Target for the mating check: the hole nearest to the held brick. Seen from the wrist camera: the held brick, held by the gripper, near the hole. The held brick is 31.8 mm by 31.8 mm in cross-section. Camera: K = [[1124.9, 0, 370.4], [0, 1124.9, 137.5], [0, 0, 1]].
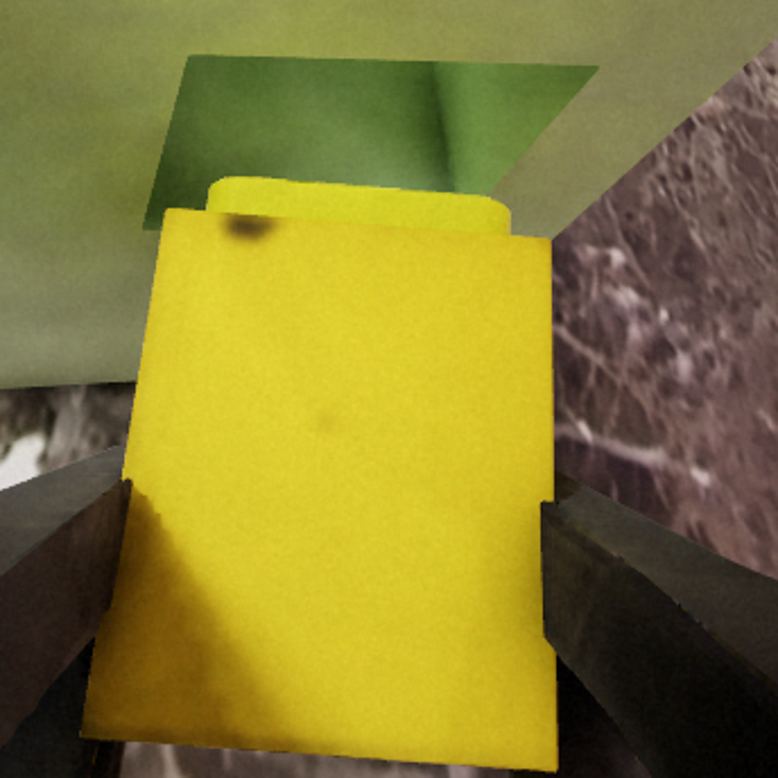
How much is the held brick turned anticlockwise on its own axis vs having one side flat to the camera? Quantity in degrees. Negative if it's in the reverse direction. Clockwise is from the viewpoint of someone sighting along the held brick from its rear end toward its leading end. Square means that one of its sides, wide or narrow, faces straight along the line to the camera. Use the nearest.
-1

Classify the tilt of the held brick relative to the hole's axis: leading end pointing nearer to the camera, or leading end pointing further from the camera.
further

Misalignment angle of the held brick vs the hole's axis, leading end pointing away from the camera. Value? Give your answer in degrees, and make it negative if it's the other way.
3

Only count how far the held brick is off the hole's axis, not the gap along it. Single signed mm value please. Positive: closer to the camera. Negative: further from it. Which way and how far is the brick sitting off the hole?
-2.3

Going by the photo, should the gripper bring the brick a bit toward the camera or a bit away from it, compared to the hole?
A bit toward the camera, 2.3 mm.

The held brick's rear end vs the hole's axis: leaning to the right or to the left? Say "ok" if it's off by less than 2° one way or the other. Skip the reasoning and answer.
left

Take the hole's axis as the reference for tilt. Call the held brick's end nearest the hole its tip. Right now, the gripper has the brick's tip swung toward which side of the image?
Right

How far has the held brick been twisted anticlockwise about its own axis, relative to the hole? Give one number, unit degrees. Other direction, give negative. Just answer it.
13

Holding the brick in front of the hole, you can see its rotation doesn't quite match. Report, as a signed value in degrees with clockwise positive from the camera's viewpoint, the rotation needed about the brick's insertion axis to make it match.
+13 degrees

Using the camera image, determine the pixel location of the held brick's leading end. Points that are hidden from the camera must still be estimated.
[355, 243]

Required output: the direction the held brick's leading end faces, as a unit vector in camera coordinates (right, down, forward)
[0.06, -0.88, 0.47]

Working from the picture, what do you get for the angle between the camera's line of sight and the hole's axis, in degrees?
65

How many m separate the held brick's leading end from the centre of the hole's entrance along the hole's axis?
0.0082 m

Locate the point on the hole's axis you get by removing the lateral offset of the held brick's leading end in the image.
[361, 233]
